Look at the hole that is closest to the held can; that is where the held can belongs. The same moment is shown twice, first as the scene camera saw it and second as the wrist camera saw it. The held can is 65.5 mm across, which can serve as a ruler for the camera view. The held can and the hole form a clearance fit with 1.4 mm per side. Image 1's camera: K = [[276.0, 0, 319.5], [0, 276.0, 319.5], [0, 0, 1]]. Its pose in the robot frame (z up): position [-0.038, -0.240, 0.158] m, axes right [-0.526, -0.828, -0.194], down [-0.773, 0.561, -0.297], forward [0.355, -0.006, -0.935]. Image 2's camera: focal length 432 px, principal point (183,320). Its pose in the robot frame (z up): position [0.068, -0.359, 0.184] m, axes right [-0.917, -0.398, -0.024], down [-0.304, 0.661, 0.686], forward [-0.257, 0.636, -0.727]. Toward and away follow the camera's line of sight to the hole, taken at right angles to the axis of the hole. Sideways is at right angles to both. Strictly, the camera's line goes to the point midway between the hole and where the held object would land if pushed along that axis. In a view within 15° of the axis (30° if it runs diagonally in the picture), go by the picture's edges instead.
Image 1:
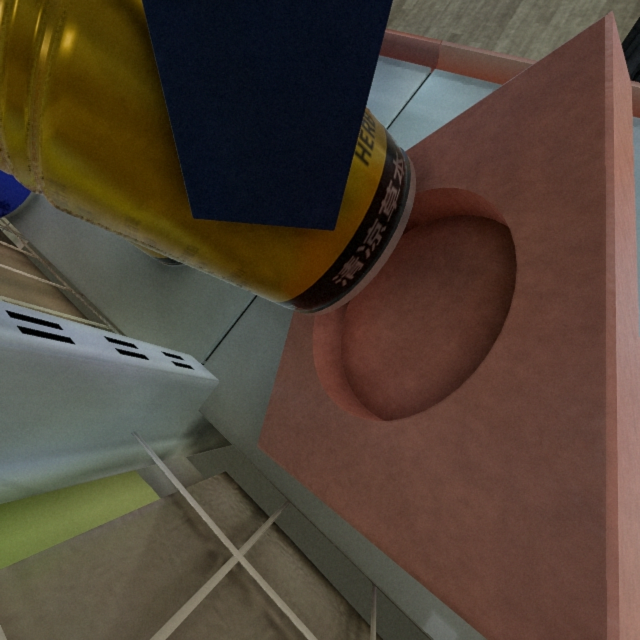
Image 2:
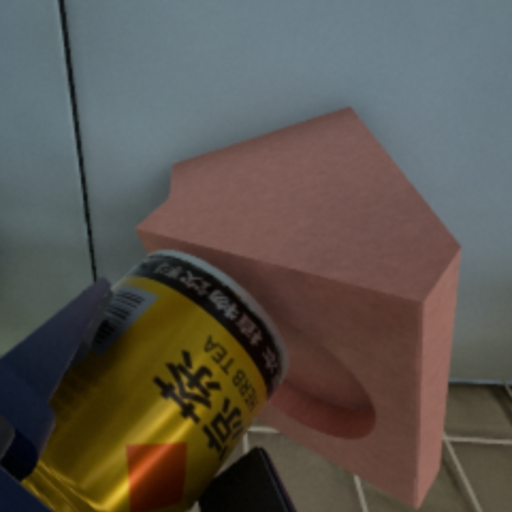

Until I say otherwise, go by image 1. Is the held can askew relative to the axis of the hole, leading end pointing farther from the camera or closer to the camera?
farther
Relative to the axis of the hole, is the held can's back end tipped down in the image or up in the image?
up
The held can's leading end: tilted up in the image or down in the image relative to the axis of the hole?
down
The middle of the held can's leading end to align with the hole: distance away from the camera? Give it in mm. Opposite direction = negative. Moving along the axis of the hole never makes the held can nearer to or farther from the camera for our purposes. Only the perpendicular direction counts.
-32.8
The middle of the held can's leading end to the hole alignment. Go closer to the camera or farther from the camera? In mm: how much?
closer, 32.8 mm
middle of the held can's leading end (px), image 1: (337,233)
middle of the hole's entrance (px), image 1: (382,298)
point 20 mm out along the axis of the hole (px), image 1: (329,269)
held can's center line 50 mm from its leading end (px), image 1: (202,139)
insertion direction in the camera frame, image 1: [0.79, 0.32, 0.52]
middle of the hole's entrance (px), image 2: (285,375)
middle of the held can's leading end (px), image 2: (209,321)
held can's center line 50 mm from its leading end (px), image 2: (115,430)
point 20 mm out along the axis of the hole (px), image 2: (254,416)
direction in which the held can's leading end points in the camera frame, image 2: [0.62, -0.68, 0.39]
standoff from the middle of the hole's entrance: 6.5 mm
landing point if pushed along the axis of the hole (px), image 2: (220,309)
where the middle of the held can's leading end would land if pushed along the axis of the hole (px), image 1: (350,241)
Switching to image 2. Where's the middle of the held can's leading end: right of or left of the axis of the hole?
left
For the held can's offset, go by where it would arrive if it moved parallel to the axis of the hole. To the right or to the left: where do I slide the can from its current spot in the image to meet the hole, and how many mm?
To the right, 33.4 mm
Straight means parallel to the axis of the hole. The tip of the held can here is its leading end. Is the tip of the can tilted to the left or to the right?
The tip is tilted to the left.
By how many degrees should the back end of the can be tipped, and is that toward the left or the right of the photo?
2°, toward the left.
